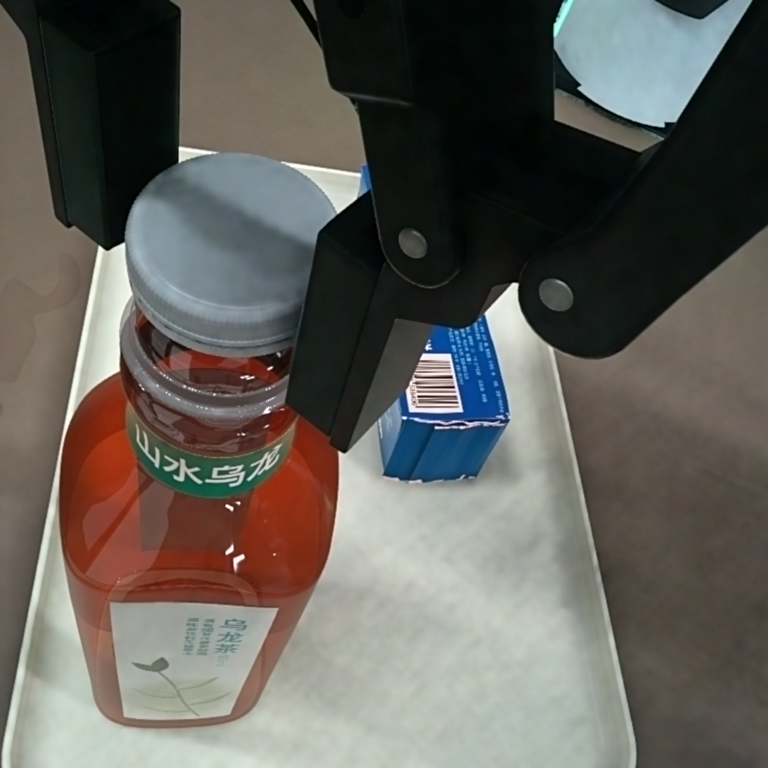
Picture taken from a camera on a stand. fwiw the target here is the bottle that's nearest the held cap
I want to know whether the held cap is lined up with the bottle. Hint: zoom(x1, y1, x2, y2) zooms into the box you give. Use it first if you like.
zoom(60, 110, 380, 430)
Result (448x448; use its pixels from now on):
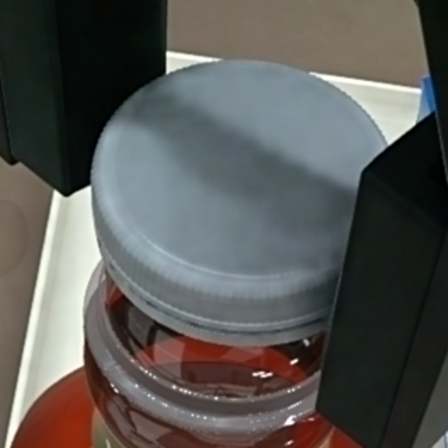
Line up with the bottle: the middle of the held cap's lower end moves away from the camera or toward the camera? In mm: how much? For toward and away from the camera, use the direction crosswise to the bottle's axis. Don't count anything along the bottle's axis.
2 mm toward
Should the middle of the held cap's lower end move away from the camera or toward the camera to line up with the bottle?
toward
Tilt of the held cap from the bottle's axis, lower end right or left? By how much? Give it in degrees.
4 degrees right
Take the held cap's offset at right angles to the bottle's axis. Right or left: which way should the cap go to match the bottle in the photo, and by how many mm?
Left, 1 mm
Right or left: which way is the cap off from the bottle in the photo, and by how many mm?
Right, 1 mm
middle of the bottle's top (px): [233, 251]
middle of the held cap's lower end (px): [248, 220]
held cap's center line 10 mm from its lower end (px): [248, 174]
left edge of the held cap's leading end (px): [97, 203]
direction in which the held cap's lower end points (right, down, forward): [-0.16, 0.47, 0.87]
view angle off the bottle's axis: 40 degrees
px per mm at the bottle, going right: 7.3
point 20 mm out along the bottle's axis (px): [246, 149]
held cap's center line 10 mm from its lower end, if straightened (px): [255, 169]
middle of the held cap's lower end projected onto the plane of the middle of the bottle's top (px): [244, 244]
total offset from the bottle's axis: 2 mm
